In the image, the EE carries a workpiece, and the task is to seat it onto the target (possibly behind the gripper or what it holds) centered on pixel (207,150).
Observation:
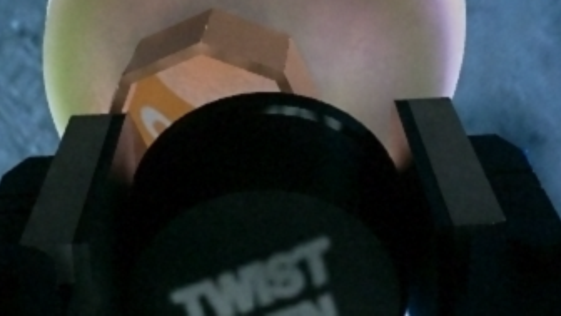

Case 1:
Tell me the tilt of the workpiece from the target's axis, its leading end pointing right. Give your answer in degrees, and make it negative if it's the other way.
-7
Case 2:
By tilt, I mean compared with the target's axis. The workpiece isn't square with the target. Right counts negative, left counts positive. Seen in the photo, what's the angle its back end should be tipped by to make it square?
7°
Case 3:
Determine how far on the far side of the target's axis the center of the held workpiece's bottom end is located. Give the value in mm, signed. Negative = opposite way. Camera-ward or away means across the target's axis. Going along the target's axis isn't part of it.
+4.4
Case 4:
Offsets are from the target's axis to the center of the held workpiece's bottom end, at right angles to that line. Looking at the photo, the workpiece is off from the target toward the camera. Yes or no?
No
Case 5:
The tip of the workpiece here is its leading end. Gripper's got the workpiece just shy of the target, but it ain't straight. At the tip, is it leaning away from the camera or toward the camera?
Toward
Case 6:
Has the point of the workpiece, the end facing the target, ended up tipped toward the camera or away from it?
Toward the camera
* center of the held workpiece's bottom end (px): (266, 212)
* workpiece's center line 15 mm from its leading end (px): (268, 293)
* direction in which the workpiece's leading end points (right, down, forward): [-0.01, -0.40, 0.92]
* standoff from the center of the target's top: 3.7 mm
